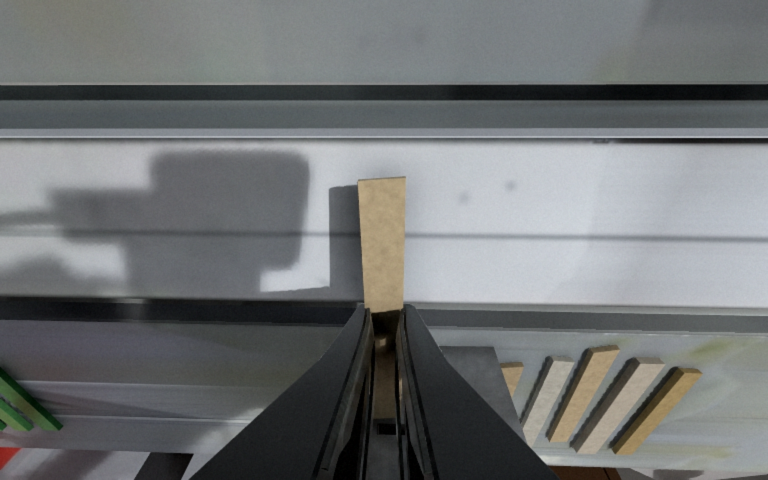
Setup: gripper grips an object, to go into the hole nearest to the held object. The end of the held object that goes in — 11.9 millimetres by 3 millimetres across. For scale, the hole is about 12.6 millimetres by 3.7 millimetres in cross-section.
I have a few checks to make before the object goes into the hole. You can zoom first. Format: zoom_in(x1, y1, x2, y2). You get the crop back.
zoom_in(300, 310, 460, 470)
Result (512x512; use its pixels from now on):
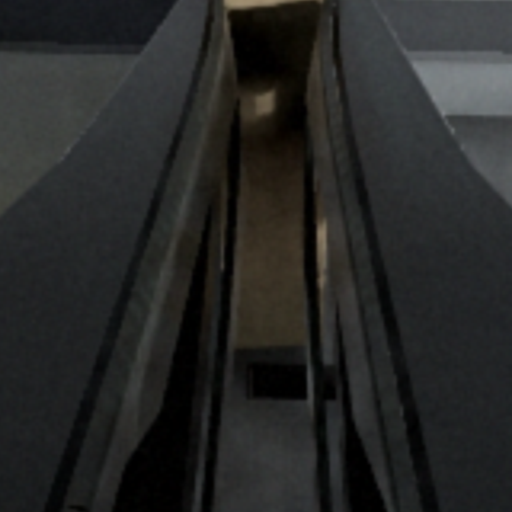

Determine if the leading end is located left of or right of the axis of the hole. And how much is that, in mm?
Left, 3.3 mm

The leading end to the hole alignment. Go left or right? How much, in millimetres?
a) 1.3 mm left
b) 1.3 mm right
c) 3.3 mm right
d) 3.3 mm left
c

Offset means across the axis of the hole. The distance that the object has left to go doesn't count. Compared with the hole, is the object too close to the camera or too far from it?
Too far

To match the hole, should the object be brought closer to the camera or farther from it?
Closer

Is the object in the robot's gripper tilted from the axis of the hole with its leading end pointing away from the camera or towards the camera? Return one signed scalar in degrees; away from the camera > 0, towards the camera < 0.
-10

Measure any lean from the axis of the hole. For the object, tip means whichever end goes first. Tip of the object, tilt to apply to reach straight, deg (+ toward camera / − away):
-10°
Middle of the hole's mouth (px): (303, 381)
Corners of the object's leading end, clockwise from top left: (227, 326), (322, 327), (323, 350), (226, 349)
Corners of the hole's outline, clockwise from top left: (251, 364), (356, 366), (357, 399), (249, 397)
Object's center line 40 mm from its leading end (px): (267, 65)
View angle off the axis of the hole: 26°
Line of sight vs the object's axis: 38°
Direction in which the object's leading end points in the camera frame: [0.02, 0.93, 0.36]
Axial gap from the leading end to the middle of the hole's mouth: 2.6 mm
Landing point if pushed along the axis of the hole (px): (275, 349)
